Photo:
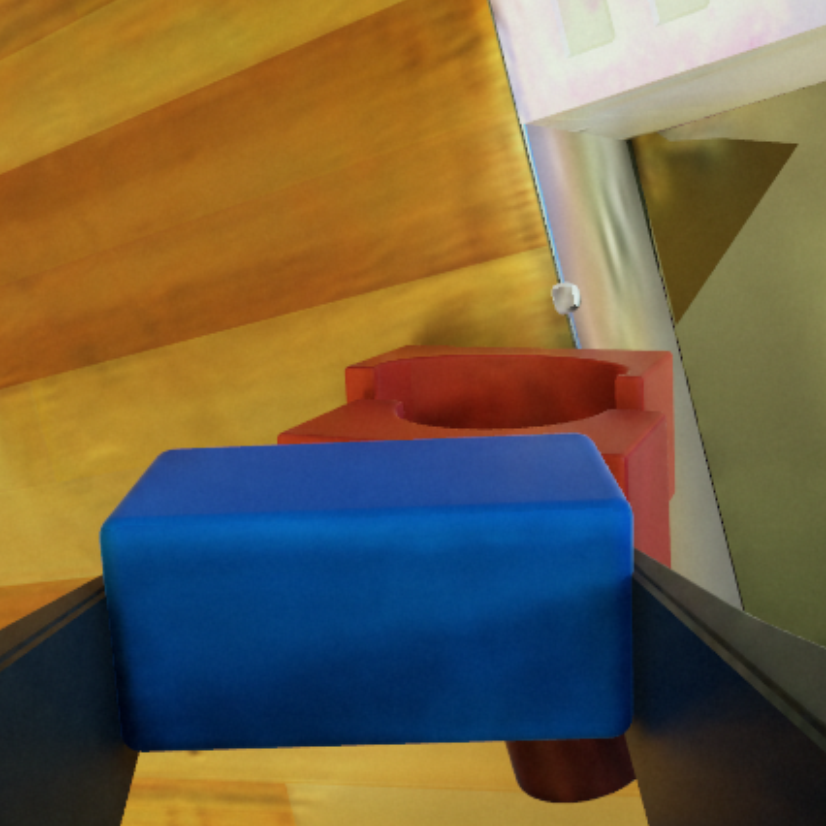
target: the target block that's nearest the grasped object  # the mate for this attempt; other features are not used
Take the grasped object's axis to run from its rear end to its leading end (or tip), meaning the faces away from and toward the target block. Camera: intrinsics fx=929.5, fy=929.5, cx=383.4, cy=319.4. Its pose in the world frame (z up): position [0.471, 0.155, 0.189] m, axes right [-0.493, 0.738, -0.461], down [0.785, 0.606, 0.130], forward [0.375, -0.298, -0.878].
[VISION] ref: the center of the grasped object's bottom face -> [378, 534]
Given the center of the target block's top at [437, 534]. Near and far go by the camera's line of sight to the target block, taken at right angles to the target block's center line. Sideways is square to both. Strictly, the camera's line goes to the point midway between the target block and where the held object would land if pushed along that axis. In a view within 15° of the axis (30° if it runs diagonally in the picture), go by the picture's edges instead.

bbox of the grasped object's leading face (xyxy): [160, 428, 590, 634]
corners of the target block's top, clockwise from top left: [272, 431], [626, 455], [632, 656], [285, 599]
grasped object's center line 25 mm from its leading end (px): [372, 622]
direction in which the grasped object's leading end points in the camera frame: [0.02, -0.18, 0.98]
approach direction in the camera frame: [0.46, -0.13, 0.88]
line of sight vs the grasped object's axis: 24°
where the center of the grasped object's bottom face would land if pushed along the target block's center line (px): [426, 499]
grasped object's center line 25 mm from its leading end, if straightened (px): [280, 603]
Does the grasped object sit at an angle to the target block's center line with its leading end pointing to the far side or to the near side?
far side
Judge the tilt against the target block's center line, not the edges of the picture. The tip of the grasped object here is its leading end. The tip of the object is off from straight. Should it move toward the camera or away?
toward
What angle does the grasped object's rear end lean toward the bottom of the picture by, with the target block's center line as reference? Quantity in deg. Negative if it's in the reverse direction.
19
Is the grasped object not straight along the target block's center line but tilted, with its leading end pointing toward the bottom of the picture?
no
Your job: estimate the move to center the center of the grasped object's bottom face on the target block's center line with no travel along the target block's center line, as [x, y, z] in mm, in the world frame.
[3.5, 4.7, 0.0]
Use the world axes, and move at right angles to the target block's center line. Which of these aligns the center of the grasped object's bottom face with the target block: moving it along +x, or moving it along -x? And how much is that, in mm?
+x, 3 mm
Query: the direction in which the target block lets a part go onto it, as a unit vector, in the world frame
[0.00, 0.00, -1.00]
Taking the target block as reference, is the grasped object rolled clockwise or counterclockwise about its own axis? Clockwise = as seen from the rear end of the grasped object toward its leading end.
clockwise
